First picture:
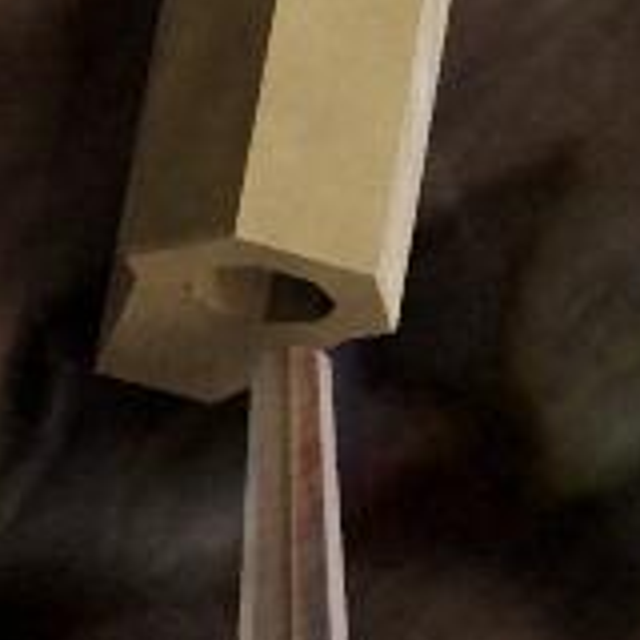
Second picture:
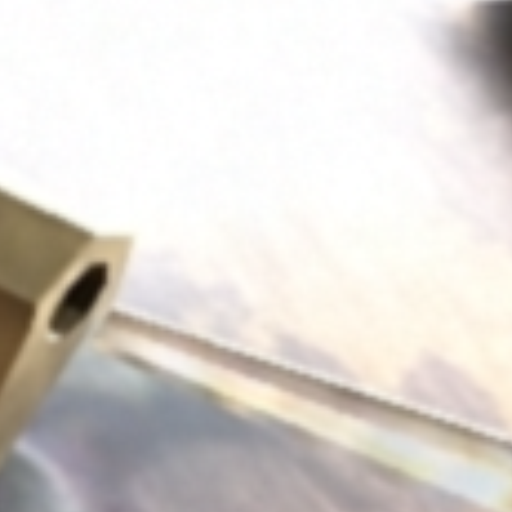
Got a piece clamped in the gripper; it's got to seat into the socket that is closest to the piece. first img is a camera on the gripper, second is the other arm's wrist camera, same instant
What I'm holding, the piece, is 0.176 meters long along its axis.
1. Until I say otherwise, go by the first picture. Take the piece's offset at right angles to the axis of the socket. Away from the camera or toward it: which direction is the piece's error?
Away from the camera.
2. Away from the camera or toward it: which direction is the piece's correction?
Toward the camera.
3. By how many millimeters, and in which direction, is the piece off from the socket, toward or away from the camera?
3 mm away from the camera
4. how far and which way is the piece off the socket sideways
3 mm right
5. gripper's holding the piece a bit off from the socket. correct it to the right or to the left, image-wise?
to the left
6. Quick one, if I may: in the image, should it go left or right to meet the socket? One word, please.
left
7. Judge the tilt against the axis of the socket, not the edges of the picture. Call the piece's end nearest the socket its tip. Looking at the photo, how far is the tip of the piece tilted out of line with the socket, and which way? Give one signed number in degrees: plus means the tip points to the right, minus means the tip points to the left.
-10°
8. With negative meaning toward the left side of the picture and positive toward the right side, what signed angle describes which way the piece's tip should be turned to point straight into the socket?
+10°
